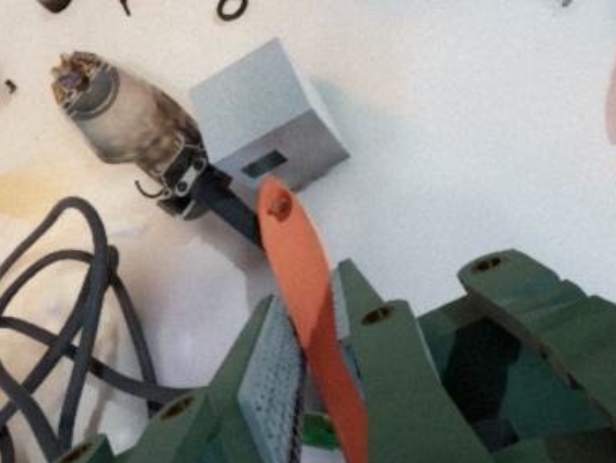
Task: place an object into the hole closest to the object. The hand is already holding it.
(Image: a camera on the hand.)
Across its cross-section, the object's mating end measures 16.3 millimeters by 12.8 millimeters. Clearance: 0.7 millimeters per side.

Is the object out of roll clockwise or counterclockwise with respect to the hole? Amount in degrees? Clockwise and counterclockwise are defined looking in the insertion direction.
clockwise, 8 degrees

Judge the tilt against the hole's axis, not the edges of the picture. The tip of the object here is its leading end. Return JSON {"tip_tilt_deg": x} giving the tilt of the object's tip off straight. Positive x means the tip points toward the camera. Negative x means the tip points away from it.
{"tip_tilt_deg": -13}

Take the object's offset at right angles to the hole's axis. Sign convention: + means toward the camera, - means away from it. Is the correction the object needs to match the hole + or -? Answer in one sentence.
The correction is +.

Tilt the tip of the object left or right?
Left

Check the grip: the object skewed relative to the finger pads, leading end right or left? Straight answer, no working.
right

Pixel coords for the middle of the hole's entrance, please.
(264, 165)

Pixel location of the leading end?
(272, 184)

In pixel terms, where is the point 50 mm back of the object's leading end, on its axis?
(309, 298)

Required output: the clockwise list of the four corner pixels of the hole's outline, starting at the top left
(238, 169), (275, 149), (288, 160), (253, 179)

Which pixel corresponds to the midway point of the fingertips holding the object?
(320, 315)

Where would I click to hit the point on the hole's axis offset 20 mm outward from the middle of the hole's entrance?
(280, 207)

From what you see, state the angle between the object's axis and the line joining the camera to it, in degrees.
53 degrees

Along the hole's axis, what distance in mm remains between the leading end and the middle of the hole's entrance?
8 mm

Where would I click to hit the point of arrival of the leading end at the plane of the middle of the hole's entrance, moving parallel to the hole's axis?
(266, 168)
